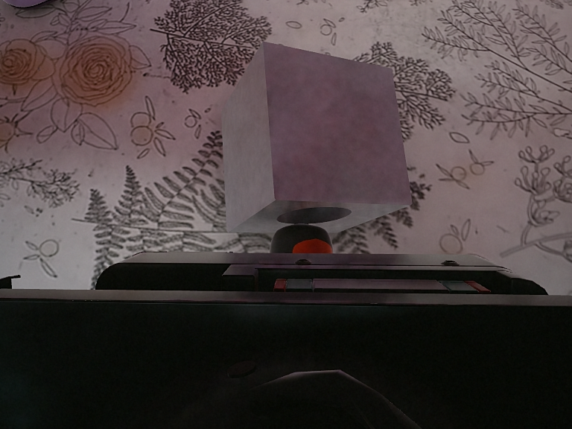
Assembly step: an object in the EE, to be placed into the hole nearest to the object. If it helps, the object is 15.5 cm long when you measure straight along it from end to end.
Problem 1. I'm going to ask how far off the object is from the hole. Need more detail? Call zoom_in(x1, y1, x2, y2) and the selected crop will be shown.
zoom_in(230, 160, 390, 320)
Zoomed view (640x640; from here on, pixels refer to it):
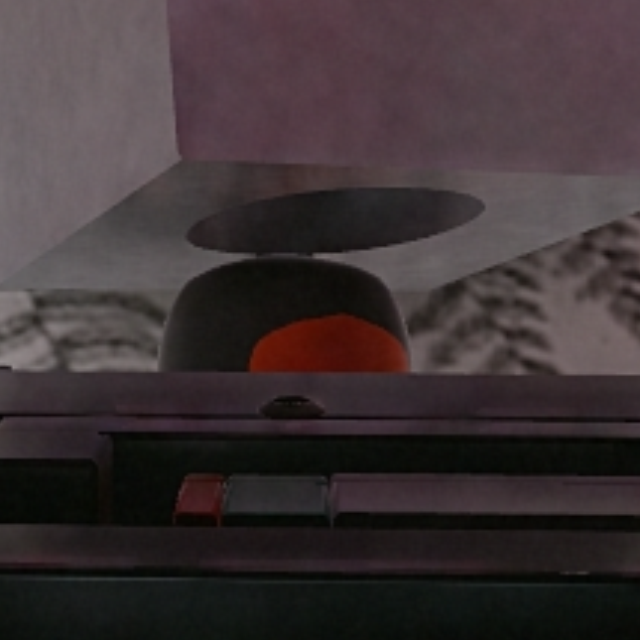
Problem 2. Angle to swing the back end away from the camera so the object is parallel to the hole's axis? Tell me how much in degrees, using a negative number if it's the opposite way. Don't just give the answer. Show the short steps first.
Leading end at (282, 261)
10 mm back along its center line: (283, 371)
If it were straight, that would be at (292, 371)
The difference has a component of 0.4 px nearer to the camera
At about 1.45 px/mm, that's 0.4 / 1.45 = 0.3 mm
Its back end leans asin(0.3 / 10) = 2° that way, so its leading end points further from the camera
Answer: 2
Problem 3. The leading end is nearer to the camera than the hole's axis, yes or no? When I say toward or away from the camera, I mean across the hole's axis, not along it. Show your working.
Leading end at (282, 261), hole at (334, 224)
Gap along the axis ≈ 2.5 mm
Pushed straight in, it lands at (280, 234)
Its miss has a component of 5.7 px further from the camera
Scale that way ≈ 2.34 px/mm
Offset = 5.7 / 2.34 = 2.4 mm
Answer: no
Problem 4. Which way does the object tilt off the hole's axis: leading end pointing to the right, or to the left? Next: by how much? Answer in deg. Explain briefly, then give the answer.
Leading end at (282, 261)
10 mm back along its center line: (283, 371)
If it were straight, that would be at (292, 371)
The difference has a component of 8.3 px to the left
At about 11.27 px/mm, that's 8.3 / 11.27 = 0.7 mm
Its back end leans asin(0.7 / 10) = 4° that way, so its leading end points to the right
Answer: 4 degrees right
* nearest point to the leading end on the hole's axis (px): (336, 251)
